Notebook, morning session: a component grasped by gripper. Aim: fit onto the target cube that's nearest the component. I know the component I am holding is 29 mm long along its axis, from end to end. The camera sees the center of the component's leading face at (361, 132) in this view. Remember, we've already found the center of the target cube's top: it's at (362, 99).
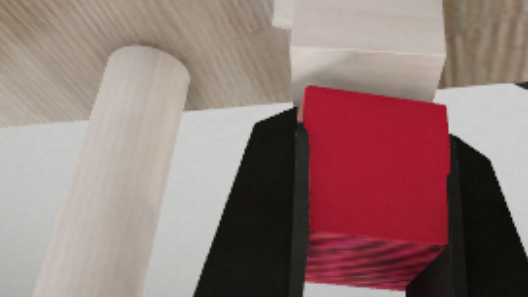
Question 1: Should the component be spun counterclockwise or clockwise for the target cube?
Counterclockwise
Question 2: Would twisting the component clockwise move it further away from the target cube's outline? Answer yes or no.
Yes
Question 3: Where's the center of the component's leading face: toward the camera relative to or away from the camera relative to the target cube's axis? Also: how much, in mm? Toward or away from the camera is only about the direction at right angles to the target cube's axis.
away, 5.9 mm
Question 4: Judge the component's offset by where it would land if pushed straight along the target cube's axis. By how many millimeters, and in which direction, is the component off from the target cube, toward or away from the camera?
5.9 mm away from the camera
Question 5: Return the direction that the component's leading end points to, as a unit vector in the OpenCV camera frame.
[0.04, -0.87, 0.49]
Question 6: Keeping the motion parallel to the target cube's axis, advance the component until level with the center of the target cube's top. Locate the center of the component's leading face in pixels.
(361, 115)
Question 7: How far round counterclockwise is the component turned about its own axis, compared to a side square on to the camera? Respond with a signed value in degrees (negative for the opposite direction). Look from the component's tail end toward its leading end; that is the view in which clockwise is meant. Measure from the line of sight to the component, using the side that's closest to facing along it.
-13
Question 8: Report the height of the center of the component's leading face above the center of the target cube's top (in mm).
4.5 mm
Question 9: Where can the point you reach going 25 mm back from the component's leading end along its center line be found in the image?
(360, 242)
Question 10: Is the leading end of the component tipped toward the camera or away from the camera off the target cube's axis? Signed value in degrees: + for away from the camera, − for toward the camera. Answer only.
-1
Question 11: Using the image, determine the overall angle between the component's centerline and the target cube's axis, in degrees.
1 deg
